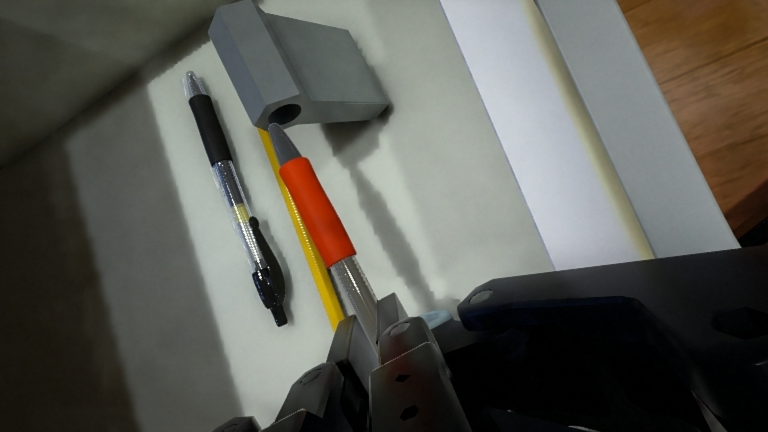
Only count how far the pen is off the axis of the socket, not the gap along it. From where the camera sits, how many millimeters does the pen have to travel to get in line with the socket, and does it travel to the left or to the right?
5.5 mm, to the right
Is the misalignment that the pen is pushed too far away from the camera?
Yes
